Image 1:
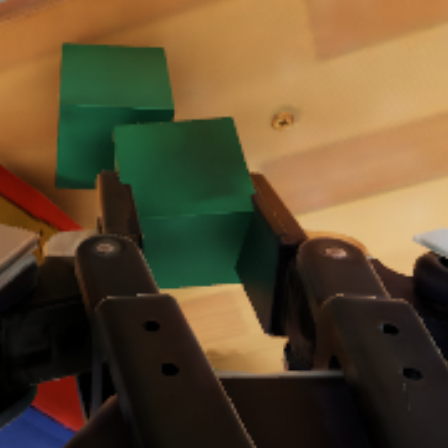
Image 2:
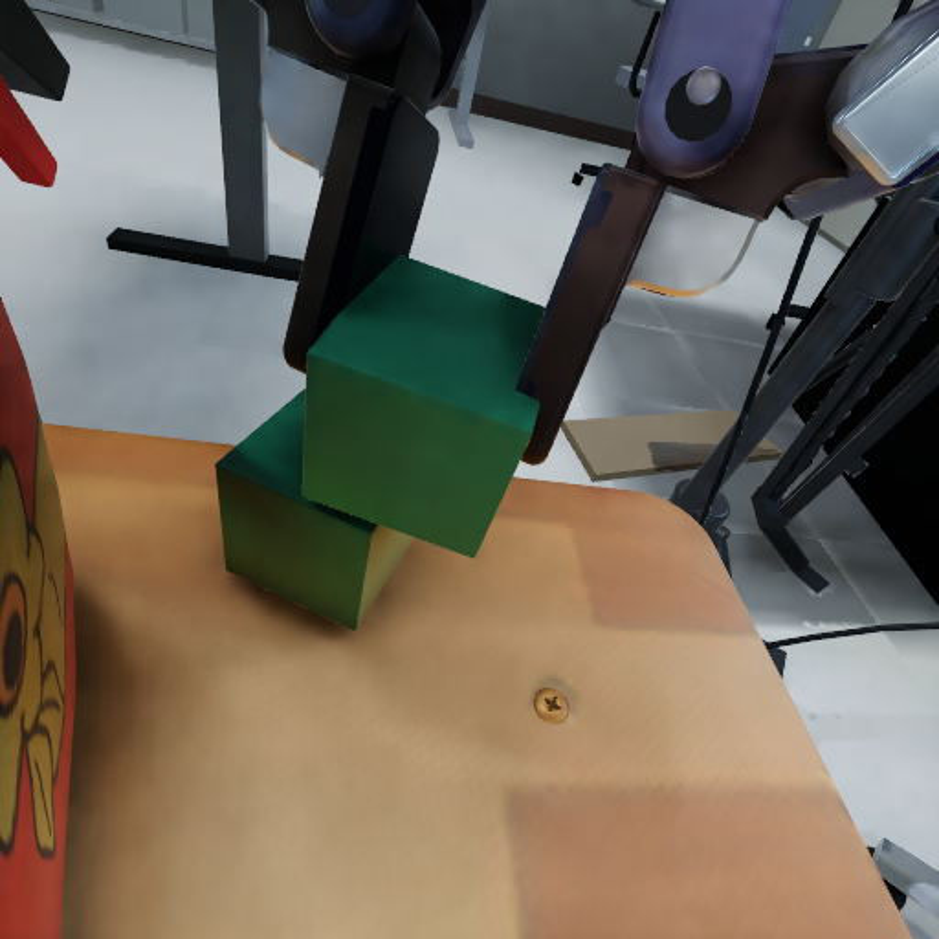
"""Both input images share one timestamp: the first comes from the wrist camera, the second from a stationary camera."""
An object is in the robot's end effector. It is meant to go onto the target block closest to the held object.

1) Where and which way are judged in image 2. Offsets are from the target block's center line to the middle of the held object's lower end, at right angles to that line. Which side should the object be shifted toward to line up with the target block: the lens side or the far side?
the far side
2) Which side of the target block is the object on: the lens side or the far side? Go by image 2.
the lens side
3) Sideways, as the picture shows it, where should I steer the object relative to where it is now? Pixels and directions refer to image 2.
Further left
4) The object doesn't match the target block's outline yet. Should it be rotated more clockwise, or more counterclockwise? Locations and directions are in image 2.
It should be rotated more clockwise.
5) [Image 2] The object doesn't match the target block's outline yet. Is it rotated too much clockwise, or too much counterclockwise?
It's rotated too much counterclockwise.
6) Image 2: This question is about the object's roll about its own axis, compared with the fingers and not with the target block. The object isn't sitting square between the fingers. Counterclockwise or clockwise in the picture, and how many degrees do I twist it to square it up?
Clockwise, 6°
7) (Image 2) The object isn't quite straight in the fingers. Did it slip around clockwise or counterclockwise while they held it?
It slipped around counterclockwise, 6 degrees.
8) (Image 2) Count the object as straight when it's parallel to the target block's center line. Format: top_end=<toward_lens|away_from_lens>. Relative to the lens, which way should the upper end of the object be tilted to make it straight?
top_end=away_from_lens
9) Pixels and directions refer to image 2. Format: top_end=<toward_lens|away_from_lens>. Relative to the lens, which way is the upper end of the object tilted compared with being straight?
top_end=toward_lens
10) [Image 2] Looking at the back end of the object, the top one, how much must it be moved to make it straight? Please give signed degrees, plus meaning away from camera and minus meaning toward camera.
+7°
